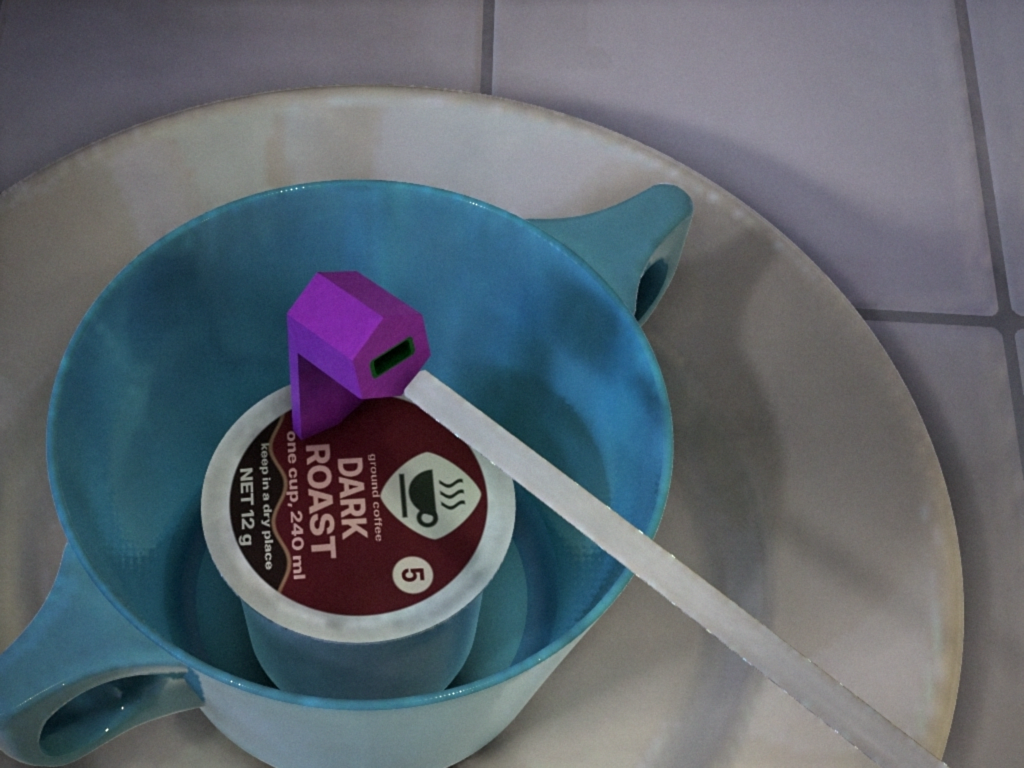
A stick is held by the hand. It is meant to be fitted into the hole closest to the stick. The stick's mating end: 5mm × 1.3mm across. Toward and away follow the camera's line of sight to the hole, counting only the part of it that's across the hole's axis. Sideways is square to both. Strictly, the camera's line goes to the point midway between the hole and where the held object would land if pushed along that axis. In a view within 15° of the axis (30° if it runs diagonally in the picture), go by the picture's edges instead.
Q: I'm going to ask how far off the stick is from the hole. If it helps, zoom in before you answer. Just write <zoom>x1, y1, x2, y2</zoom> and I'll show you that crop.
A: <zoom>300, 320, 540, 560</zoom>
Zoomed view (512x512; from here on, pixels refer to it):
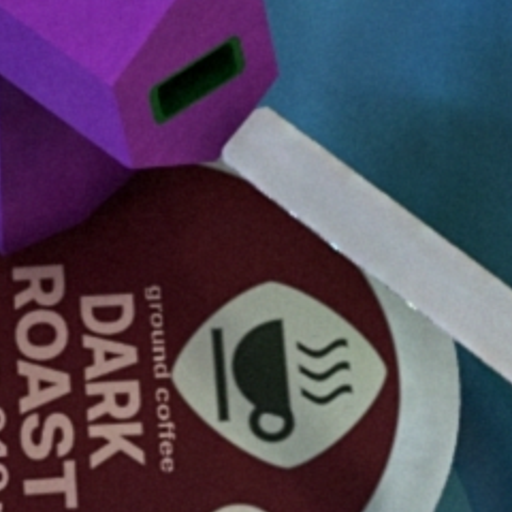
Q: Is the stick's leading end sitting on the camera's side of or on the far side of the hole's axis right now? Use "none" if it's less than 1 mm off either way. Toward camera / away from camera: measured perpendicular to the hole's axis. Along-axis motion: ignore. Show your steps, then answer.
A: Leading end at (243, 132), hole at (197, 80)
Gap along the axis ≈ 2.6 mm
Pushed straight in, it lands at (220, 116)
Its miss has a component of 40.2 px away from the camera
Scale that way ≈ 9.82 px/mm
Offset = 40.2 / 9.82 = 4.1 mm
=> Far side
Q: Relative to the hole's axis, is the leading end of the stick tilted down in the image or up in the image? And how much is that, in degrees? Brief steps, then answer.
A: Leading end at (243, 132)
20 mm back along its center line: (423, 273)
If it were straight, that would be at (429, 263)
The difference has a component of 11.2 px down in the image
At about 15.24 px/mm, that's 11.2 / 15.24 = 0.7 mm
Its back end leans asin(0.7 / 20) = 2° that way, so its leading end points up in the image
=> Up, 2°
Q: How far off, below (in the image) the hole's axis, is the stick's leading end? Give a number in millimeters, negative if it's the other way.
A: 1.1
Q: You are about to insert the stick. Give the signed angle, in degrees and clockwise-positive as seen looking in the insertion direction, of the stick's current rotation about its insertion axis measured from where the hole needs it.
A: -27°
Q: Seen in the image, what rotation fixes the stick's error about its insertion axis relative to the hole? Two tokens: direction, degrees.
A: clockwise 27
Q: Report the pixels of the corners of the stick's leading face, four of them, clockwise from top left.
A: (261, 101), (270, 109), (225, 163), (216, 156)
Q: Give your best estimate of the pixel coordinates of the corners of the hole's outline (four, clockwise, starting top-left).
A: (156, 88), (231, 40), (238, 71), (163, 119)
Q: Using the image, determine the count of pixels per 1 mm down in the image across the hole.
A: 14.6
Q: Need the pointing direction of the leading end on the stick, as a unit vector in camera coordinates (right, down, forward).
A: [-0.62, -0.46, 0.63]
